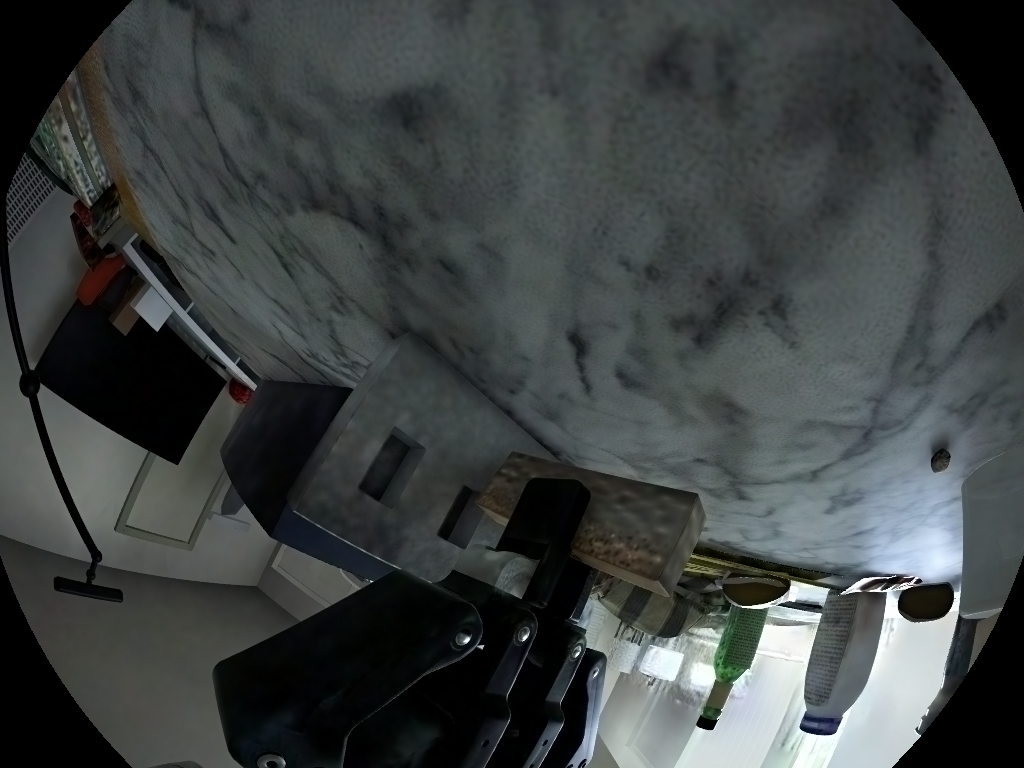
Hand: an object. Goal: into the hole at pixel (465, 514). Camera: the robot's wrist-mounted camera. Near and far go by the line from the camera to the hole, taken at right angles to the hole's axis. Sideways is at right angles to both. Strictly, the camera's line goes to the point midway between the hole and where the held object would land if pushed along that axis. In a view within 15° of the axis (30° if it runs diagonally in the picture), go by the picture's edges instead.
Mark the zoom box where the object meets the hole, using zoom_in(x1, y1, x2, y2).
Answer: zoom_in(420, 290, 780, 650)
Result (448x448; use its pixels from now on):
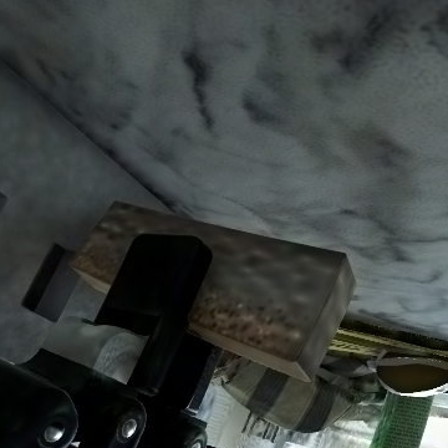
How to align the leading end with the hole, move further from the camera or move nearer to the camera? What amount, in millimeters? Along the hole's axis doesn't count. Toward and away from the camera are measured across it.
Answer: nearer, 5.6 mm
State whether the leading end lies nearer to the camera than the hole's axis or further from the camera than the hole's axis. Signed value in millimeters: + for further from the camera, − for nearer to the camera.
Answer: 5.6
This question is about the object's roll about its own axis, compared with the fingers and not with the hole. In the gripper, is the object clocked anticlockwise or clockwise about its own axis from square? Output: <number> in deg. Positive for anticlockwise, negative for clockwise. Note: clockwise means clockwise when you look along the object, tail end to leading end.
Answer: -4
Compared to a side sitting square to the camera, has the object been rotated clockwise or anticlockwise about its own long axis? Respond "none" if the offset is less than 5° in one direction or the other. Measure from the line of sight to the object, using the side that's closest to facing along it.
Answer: clockwise
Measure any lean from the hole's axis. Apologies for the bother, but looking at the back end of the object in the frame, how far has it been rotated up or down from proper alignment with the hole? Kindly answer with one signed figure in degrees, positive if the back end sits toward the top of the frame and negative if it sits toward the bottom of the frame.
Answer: -7°
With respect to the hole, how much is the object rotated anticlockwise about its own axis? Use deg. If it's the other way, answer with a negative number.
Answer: -8
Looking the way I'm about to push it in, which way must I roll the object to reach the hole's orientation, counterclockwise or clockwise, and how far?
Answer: Counterclockwise, 8°.
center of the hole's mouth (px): (56, 279)
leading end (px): (103, 243)
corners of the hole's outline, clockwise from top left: (57, 232), (90, 255), (56, 324), (19, 304)
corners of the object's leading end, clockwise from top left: (114, 198), (138, 226), (93, 288), (65, 262)
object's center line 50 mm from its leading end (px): (235, 291)
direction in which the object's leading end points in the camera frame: [-0.62, -0.03, 0.78]
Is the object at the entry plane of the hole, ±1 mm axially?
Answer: no
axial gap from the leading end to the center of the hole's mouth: 11.6 mm
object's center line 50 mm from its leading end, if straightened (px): (240, 264)
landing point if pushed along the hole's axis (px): (81, 239)
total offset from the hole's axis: 15.6 mm
